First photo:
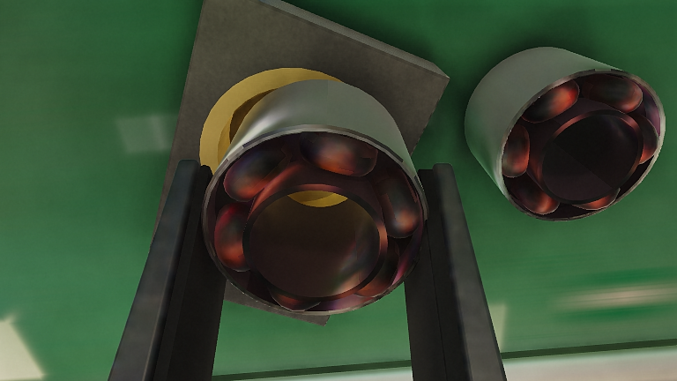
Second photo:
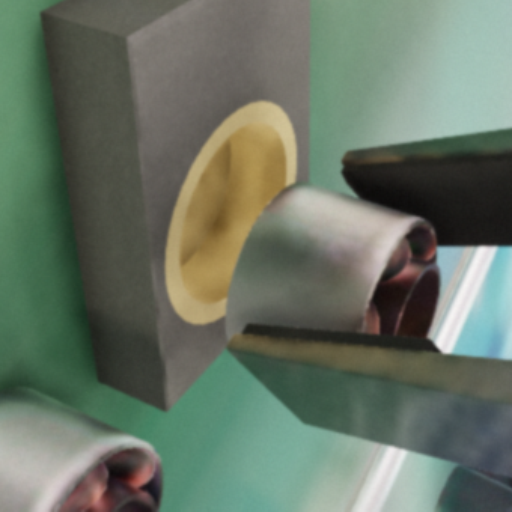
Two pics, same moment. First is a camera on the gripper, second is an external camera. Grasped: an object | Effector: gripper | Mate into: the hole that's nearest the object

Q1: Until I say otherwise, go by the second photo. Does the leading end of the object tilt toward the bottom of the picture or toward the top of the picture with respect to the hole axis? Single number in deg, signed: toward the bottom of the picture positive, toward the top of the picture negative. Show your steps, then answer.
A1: Leading end at (277, 270)
30 mm back along its center line: (389, 310)
If it were straight, that would be at (389, 312)
The difference has a component of 1.3 px toward the top of the picture
At about 4.4 px/mm, that's 1.3 / 4.4 = 0.3 mm
Its rear end leans asin(0.3 / 30) = 1° that way, so its leading end points toward the bottom of the picture
=> 1

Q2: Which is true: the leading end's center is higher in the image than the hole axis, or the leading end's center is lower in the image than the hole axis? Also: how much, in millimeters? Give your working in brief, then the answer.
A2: Leading end at (277, 270), hole at (237, 213)
Gap along the axis ≈ 14.4 mm
Pushed straight in, it lands at (227, 252)
Its miss has a component of 39.9 px toward the bottom of the picture
Scale that way ≈ 4.11 px/mm
Offset = 39.9 / 4.11 = 9.7 mm
=> Lower, 9.7 mm
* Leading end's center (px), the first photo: (319, 164)
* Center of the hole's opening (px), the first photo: (295, 163)
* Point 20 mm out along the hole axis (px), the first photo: (290, 195)
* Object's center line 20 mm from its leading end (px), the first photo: (317, 202)
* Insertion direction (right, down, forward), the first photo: [-0.02, -0.47, 0.88]
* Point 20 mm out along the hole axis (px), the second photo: (308, 238)
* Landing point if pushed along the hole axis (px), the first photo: (320, 143)

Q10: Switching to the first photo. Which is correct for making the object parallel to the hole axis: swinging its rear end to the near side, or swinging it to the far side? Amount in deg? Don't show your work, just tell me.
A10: Near side, 1°

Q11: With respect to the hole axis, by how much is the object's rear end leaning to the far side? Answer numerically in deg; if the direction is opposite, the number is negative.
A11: 1
